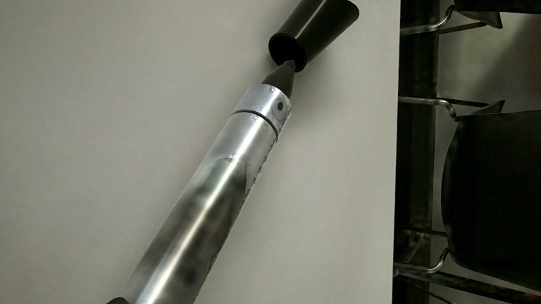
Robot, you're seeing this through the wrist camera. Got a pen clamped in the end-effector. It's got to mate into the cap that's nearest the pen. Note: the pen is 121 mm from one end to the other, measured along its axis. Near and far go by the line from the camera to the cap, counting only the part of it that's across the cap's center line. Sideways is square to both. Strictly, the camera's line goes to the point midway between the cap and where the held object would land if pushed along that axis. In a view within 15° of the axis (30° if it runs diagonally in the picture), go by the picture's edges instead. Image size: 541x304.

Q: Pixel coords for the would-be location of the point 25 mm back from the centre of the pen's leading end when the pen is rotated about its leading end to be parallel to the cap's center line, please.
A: [251, 102]

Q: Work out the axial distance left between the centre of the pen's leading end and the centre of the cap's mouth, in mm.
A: 1.2

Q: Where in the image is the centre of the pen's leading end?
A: [292, 60]

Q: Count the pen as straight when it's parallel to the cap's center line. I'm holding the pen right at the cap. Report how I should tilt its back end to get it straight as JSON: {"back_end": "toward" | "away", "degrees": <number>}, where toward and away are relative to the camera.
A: {"back_end": "away", "degrees": 8}

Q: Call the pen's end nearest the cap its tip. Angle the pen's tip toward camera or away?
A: toward

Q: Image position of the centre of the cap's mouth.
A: [287, 53]

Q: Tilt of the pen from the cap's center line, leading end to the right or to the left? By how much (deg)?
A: 9° left

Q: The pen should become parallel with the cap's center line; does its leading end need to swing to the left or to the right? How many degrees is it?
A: 9° right

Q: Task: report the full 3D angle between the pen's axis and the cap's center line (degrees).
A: 12
